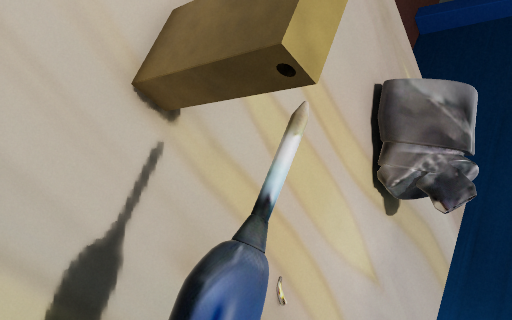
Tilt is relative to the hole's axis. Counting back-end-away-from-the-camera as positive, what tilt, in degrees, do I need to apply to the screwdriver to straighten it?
-3 degrees

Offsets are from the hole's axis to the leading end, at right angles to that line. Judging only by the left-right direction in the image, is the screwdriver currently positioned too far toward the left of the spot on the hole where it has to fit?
No

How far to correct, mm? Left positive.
10 mm
